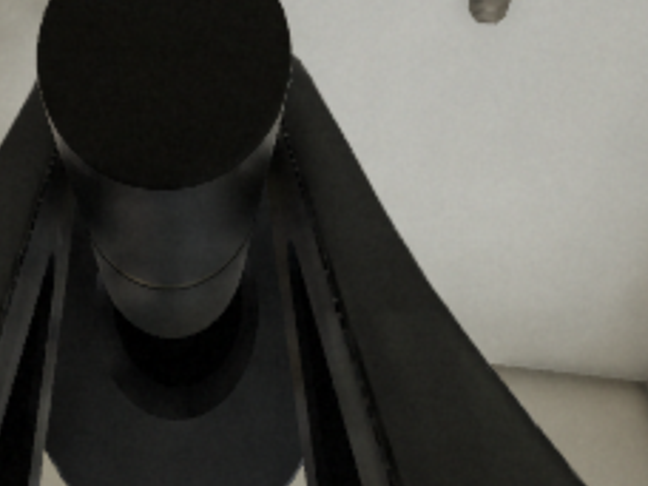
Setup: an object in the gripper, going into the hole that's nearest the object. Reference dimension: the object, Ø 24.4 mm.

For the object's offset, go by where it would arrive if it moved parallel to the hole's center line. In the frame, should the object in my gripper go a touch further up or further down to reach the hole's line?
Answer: down
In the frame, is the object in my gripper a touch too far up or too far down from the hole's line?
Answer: up
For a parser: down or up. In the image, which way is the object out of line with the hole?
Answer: up
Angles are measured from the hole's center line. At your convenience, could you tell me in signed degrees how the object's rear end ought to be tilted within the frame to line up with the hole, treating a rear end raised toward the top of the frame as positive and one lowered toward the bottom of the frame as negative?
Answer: -10°
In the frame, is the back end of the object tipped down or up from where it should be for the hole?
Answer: up
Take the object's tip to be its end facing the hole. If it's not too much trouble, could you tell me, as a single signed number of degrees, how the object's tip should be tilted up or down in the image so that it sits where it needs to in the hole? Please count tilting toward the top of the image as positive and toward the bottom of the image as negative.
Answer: +10°
